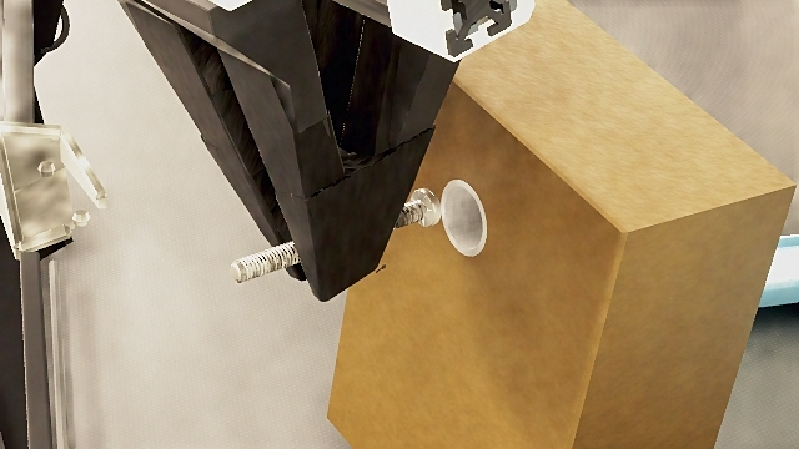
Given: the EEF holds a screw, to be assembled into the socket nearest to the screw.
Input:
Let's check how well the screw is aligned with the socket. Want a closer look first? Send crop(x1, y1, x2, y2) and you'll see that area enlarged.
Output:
crop(340, 140, 520, 320)
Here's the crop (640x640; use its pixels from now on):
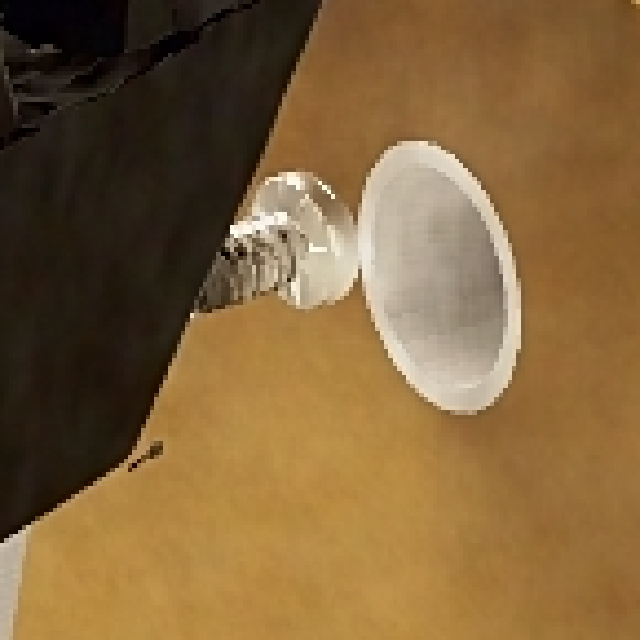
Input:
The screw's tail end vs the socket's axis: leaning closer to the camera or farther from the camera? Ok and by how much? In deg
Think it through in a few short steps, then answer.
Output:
Leading end at (332,230)
10 mm back along its center line: (175,283)
If it were straight, that would be at (168,272)
The difference has a component of 3.4 px closer to the camera
At about 10.24 px/mm, that's 3.4 / 10.24 = 0.3 mm
Its tail end leans asin(0.3 / 10) = 2° that way, so its leading end points farther from the camera
So: Closer, 2 degrees
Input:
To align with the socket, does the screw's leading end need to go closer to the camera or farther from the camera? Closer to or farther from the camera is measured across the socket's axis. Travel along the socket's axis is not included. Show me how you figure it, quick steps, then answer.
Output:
Leading end at (332,230), socket at (438,277)
Gap along the axis ≈ 2.6 mm
Pushed straight in, it lands at (373,219)
Its miss has a component of 47.7 px farther from the camera
Scale that way ≈ 10.67 px/mm
Offset = 47.7 / 10.67 = 4.5 mm
So: Closer
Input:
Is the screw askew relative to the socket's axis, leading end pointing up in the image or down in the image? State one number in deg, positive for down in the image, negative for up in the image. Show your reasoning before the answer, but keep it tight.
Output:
Leading end at (332,230)
10 mm back along its center line: (175,283)
If it were straight, that would be at (168,272)
The difference has a component of 13.2 px down in the image
At about 20.02 px/mm, that's 13.2 / 20.02 = 0.7 mm
Its tail end leans asin(0.7 / 10) = 4° that way, so its leading end points up in the image
So: -4
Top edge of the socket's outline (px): (409,165)
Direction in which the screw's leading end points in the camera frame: [0.79, -0.27, 0.54]
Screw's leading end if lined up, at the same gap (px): (396,288)
